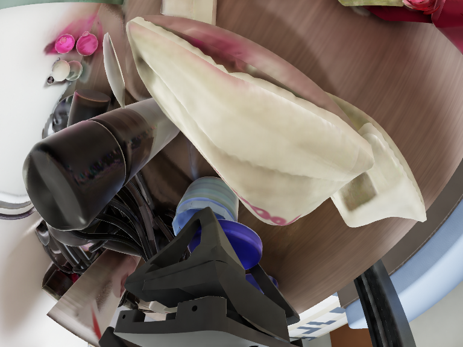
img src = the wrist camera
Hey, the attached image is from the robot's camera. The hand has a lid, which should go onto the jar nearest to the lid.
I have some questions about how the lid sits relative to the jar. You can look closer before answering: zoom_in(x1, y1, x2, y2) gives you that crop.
zoom_in(130, 130, 340, 340)
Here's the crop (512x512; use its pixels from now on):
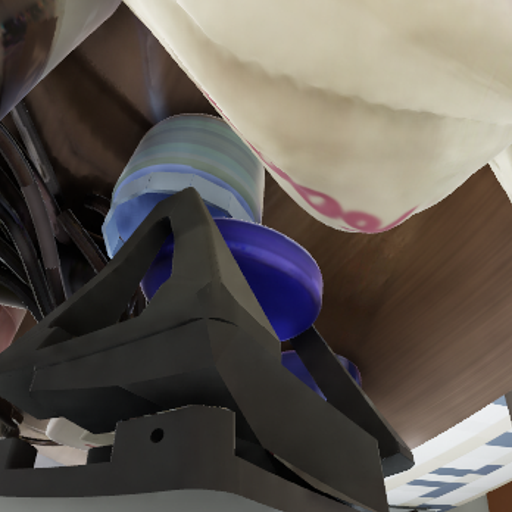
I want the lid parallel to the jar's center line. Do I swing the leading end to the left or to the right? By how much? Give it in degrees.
left, 1°
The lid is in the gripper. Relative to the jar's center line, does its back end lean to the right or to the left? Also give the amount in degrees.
left, 1°
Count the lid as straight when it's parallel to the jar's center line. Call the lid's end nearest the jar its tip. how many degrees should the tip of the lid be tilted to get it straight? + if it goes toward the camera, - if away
-7°
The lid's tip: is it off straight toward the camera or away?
Toward, by 7°.
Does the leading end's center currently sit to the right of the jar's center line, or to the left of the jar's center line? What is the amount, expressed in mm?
right, 21.6 mm
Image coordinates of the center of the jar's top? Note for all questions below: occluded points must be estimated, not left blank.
[175, 249]
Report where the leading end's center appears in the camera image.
[234, 273]
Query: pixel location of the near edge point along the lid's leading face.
[252, 217]
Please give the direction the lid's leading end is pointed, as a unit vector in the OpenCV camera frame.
[0.14, -0.55, 0.82]
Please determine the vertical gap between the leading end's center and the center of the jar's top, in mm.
6.7 mm
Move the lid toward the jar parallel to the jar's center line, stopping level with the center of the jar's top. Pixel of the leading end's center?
[237, 259]
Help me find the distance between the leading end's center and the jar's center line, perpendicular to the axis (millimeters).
21.7 mm
